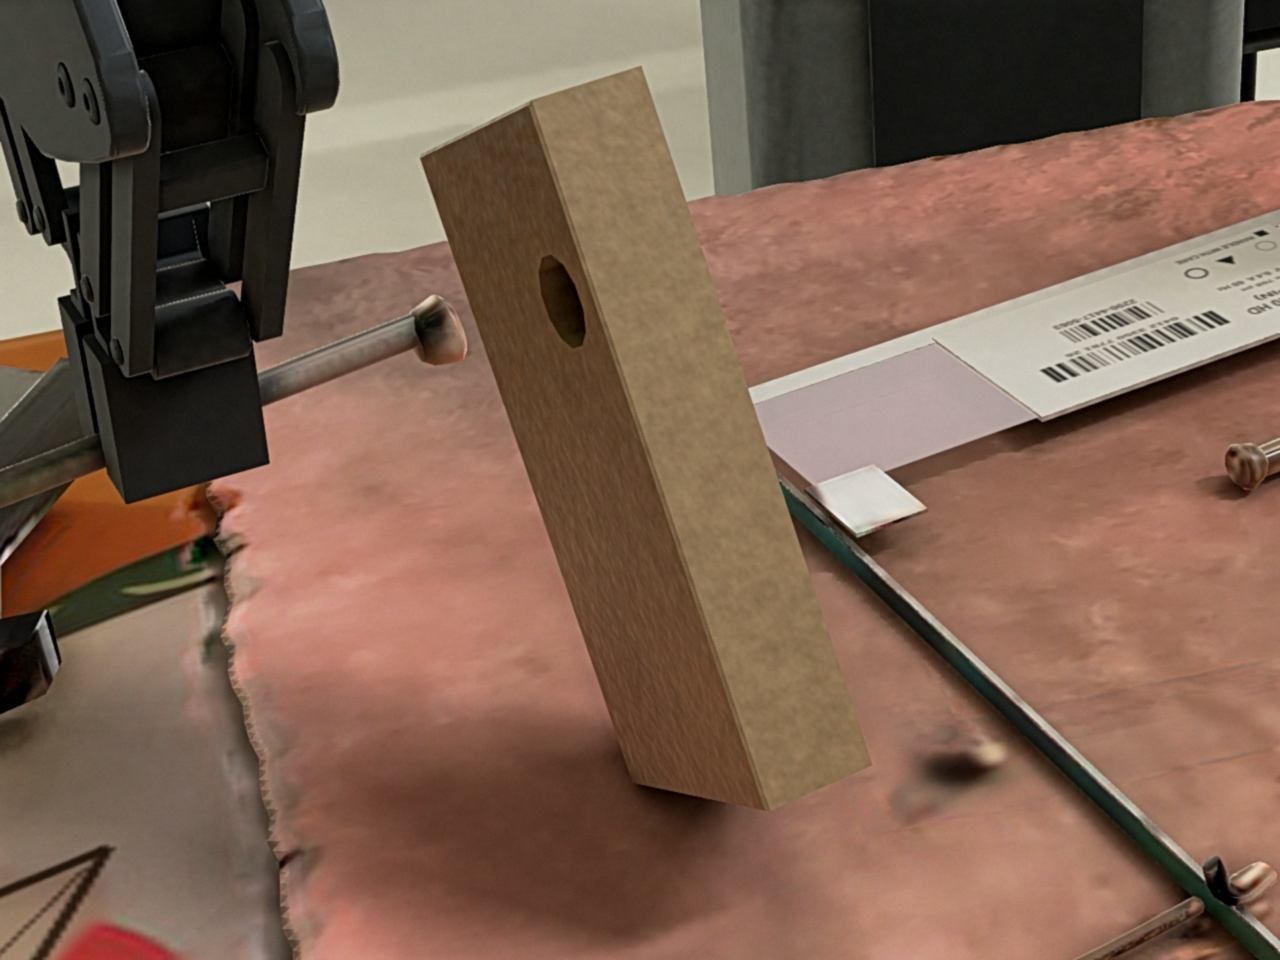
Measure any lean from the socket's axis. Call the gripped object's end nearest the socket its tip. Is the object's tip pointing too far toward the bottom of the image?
No
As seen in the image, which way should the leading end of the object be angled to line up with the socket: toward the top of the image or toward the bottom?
bottom
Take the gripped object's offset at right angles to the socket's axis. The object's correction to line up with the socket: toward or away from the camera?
Away
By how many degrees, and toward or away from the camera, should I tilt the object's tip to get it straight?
4 degrees, away from the camera.
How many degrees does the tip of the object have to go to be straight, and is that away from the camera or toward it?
4°, away from the camera
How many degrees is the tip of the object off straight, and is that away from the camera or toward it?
4°, toward the camera
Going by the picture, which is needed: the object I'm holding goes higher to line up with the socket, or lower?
lower
